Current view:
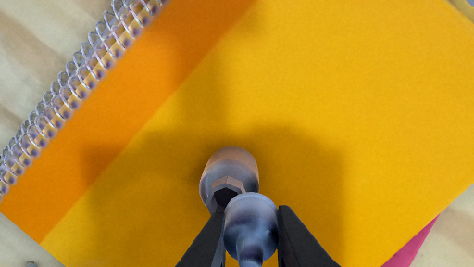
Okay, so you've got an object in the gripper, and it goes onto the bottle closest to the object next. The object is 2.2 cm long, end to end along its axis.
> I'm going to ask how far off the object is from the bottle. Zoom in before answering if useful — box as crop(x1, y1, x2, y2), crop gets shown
crop(200, 117, 350, 267)
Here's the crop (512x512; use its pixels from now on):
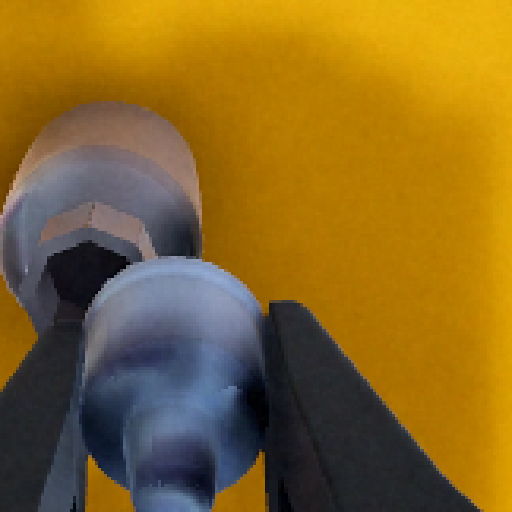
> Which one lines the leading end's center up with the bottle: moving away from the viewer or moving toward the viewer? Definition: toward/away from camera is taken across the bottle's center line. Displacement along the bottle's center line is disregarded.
Toward
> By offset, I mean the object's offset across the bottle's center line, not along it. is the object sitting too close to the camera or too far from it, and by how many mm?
too far from the camera, 2.0 mm
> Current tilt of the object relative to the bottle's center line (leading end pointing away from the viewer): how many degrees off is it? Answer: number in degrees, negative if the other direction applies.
-12
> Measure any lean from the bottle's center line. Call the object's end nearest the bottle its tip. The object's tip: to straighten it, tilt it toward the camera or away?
Away, by 12°.
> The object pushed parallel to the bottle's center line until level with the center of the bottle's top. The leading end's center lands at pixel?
(177, 325)
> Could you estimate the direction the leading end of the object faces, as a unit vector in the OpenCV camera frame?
[0.05, -0.35, 0.93]
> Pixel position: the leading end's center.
(177, 337)
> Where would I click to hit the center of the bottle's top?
(88, 292)
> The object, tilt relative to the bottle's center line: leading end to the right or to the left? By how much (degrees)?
1° left
